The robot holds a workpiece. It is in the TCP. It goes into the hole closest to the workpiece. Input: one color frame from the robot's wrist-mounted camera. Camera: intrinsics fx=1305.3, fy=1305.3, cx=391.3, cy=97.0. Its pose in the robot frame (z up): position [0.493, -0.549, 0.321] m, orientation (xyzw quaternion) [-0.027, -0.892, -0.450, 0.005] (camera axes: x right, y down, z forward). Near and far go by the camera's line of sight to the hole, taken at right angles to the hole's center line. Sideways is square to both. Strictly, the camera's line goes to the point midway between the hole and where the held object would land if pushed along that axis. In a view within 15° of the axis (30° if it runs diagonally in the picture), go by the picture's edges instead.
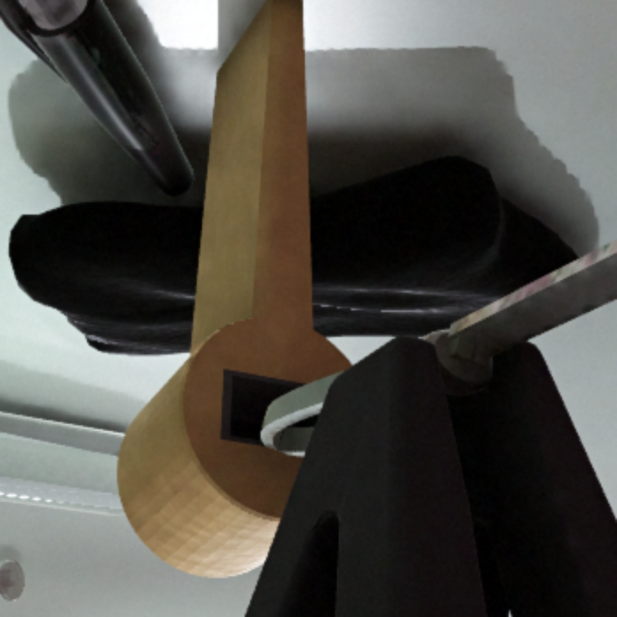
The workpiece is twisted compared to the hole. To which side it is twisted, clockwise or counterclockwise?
Clockwise

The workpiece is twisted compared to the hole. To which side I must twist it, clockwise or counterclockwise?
Counterclockwise

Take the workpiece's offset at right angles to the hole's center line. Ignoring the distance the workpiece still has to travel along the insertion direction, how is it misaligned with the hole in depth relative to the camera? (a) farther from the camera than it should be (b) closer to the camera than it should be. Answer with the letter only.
b

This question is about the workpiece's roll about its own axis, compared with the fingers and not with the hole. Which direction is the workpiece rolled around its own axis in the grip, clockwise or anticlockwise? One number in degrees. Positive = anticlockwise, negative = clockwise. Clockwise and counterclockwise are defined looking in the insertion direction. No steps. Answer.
-11

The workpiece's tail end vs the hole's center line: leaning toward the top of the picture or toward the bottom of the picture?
Down

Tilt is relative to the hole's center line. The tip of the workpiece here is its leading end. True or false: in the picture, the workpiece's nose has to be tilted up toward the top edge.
False

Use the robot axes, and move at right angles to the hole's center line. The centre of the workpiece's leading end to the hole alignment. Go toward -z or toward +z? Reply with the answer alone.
-z

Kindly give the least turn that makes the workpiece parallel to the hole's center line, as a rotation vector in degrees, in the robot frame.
[9, -5, -1]

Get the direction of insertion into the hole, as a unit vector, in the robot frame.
[0.51, 0.86, 0.00]

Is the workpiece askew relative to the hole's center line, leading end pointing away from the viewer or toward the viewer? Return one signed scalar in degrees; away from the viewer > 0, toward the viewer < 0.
8

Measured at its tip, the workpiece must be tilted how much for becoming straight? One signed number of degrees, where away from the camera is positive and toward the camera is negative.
-8°

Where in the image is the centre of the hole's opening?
(282, 413)

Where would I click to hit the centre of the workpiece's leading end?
(280, 438)

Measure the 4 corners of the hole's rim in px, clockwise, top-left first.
(232, 375), (331, 393), (331, 452), (230, 435)

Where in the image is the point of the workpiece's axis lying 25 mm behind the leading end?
(378, 391)

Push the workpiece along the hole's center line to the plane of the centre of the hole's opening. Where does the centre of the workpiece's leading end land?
(260, 455)

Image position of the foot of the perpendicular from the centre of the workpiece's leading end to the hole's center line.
(302, 395)
